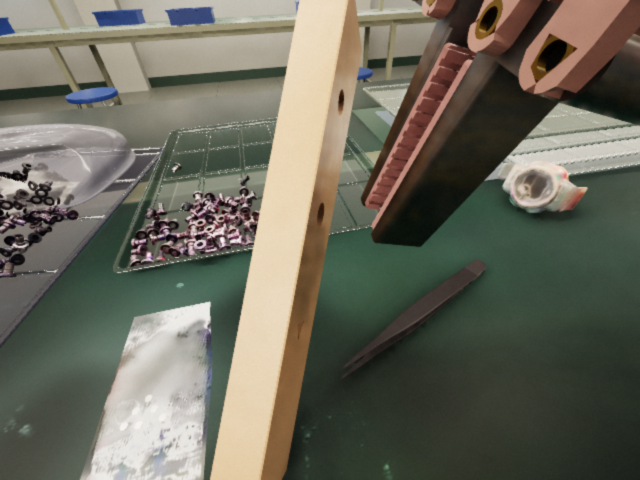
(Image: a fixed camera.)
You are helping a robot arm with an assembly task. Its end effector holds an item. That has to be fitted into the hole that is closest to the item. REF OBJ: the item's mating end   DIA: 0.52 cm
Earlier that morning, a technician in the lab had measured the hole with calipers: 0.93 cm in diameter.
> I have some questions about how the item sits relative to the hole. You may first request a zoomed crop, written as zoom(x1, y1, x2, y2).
zoom(300, 150, 400, 250)
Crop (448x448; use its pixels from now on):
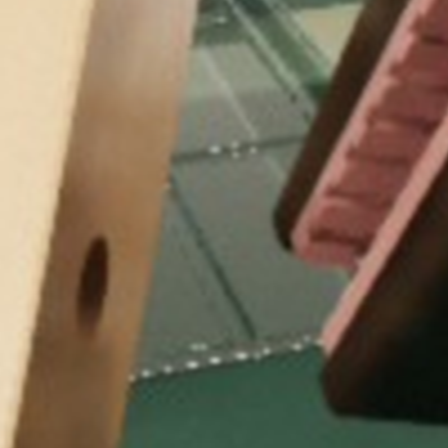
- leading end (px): (351, 278)
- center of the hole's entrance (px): (93, 289)
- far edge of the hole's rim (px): (106, 290)
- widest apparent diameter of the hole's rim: 111 px
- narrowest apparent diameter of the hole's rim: 28 px
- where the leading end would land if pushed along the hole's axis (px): (122, 245)
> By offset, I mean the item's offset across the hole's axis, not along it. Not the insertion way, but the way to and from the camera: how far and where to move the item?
8.1 mm closer to the camera
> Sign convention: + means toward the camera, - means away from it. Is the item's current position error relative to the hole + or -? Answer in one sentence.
The error is -.
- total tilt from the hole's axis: 2 degrees
